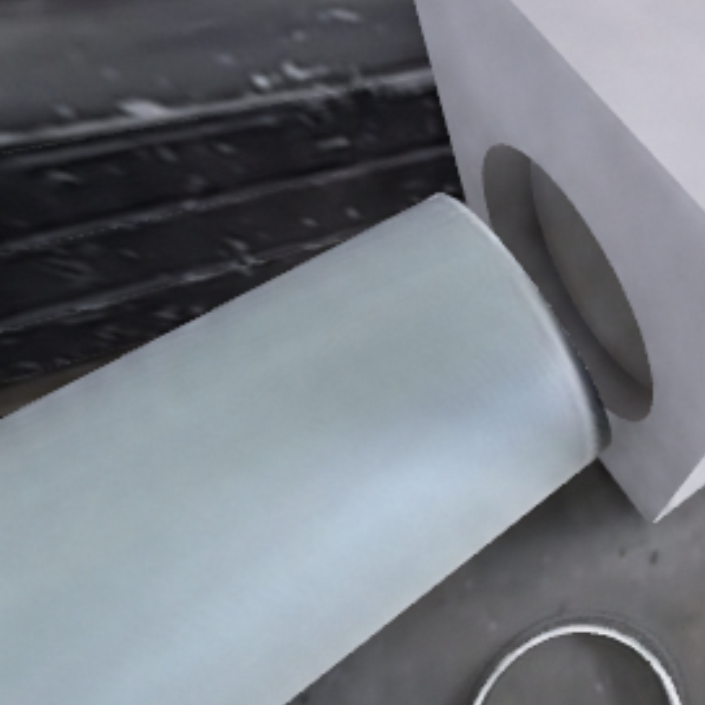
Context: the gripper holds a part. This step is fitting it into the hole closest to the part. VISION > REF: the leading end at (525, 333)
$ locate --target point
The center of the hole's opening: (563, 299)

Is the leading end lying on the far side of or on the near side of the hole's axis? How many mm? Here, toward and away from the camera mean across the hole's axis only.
Can't tell exactly from this view: probably between 2.0 mm to the far side and 12.0 mm to the far side. A closer look or another angle would help.
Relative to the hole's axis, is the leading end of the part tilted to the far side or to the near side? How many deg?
near side, 0.3°
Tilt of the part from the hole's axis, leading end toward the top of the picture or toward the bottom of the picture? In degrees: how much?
up, 4.4°
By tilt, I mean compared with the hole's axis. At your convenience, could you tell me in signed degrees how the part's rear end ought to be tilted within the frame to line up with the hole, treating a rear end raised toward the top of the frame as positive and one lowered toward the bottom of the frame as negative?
+4.4°
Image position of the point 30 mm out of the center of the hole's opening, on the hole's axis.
(457, 356)
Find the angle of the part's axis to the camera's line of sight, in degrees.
78.2°
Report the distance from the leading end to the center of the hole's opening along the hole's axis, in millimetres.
12.1 mm
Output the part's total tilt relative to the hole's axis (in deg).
4.4°
